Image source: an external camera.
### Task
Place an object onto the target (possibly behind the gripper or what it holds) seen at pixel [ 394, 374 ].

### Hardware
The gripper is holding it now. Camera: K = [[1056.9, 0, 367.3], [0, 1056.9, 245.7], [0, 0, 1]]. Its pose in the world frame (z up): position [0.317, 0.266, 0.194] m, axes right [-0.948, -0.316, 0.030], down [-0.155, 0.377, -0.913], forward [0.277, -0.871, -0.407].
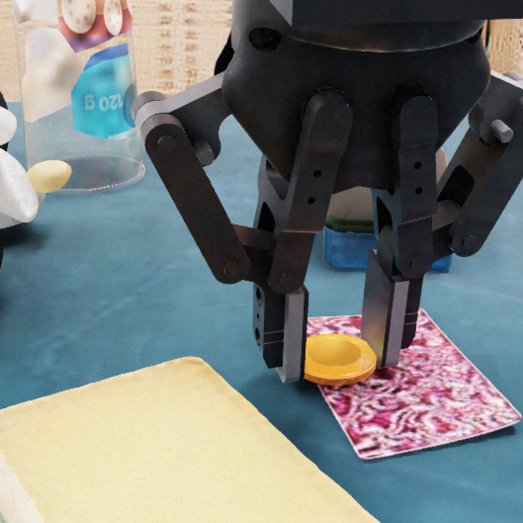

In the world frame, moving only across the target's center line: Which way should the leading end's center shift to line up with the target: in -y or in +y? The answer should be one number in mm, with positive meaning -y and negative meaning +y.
7
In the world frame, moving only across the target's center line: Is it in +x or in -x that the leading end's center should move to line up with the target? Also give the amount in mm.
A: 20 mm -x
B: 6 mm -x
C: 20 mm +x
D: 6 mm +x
A
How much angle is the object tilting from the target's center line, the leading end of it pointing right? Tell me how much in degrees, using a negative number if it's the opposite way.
-1
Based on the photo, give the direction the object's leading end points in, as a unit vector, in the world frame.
[0.01, 0.00, -1.00]
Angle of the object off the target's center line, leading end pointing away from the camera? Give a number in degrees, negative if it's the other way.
0
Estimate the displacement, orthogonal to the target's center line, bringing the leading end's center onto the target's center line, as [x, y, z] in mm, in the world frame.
[-20.4, -6.7, 0.0]
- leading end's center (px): (333, 365)
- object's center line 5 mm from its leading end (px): (334, 353)
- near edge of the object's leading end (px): (332, 387)
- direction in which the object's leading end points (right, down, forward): [-0.04, 0.91, 0.41]
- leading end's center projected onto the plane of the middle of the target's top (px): (333, 372)
